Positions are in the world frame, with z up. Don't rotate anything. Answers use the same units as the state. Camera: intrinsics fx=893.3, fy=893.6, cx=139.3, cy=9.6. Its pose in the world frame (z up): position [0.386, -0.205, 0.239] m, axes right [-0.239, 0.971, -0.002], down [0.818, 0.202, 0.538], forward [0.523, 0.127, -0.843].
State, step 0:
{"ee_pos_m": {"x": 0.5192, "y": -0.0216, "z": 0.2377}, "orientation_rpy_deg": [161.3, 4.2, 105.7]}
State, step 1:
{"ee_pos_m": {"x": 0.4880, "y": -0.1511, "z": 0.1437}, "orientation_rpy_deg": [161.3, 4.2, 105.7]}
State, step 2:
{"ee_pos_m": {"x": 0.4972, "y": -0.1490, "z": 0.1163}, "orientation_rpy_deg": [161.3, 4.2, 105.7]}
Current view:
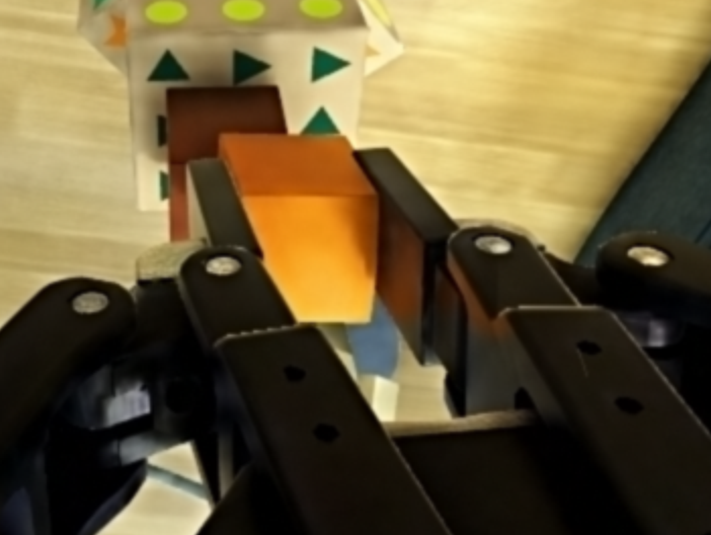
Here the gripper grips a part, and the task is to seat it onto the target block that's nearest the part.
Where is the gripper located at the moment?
{"x": 0.4972, "y": -0.1490, "z": 0.1163}

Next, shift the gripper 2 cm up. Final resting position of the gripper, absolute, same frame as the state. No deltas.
{"x": 0.4972, "y": -0.1490, "z": 0.1363}

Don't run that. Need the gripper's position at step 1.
{"x": 0.4880, "y": -0.1511, "z": 0.1437}

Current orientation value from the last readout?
[161.3, 4.2, 105.7]
